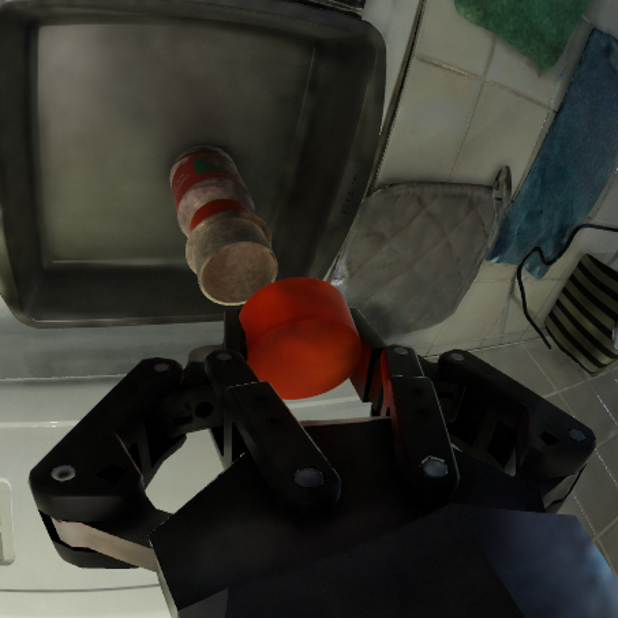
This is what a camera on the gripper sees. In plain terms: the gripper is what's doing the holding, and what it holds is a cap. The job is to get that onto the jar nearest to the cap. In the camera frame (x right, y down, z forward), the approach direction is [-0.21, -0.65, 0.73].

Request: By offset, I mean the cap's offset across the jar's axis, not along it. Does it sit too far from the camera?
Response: No.
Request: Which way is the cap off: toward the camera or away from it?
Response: Toward the camera, 6.2 mm.
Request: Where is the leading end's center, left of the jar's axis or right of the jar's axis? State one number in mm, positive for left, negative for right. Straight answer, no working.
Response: -13.8
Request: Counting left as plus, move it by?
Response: 13.8 mm
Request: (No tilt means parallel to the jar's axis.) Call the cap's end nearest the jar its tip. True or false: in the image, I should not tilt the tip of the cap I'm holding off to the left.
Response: False
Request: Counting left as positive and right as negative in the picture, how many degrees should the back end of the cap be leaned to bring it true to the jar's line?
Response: -8°
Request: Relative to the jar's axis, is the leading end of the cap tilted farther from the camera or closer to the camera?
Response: farther
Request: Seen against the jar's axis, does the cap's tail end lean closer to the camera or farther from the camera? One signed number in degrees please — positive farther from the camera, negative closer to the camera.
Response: -4
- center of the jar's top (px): [239, 275]
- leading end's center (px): [293, 320]
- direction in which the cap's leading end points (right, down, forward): [-0.05, -0.65, 0.76]
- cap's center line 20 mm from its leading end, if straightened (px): [311, 359]
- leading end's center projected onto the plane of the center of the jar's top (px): [262, 254]
